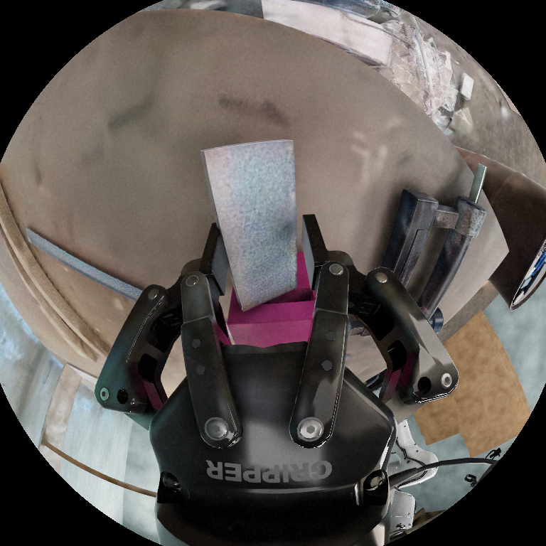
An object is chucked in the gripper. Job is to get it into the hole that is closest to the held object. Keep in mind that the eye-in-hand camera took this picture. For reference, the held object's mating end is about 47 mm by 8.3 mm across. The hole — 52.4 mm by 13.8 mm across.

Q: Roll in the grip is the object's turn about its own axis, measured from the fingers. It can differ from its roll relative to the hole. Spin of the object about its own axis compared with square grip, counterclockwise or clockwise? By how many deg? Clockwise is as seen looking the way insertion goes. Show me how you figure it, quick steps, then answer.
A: Across its leading end, its midline runs from x=241, y=309 to x=294, y=284
Square in the fingers, that would run from x=238, y=298 to x=299, y=294
So it's rolled about 27° counterclockwise
So: 27° counterclockwise
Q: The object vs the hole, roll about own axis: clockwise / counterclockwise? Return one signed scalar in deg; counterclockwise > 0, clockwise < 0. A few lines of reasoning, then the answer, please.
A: Across its leading end, its midline runs from x=241, y=309 to x=294, y=284
Matched to the hole, that would run from x=238, y=298 to x=299, y=294
So it's rolled about 27° counterclockwise
So: 27
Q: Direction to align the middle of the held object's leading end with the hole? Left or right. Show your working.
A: Leading end at x=268, y=296, hole at x=279, y=296
Gap along the axis ≈ 1.0 mm
Pushed straight in, it lands at x=269, y=297
Its miss has a component of 10.4 px left
Scale that way ≈ 1.3 px/mm
Offset = 10.4 / 1.3 = 8.0 mm
So: right
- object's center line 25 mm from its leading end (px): x=265, y=271
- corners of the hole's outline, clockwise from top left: x=246, y=292, x=311, y=287, x=314, y=300, x=245, y=305
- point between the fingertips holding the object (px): x=263, y=228
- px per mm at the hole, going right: 1.3
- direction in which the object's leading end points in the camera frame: [0.07, 0.76, 0.65]
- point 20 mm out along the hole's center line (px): x=278, y=277
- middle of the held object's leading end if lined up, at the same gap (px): x=279, y=295
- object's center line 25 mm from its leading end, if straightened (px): x=265, y=271
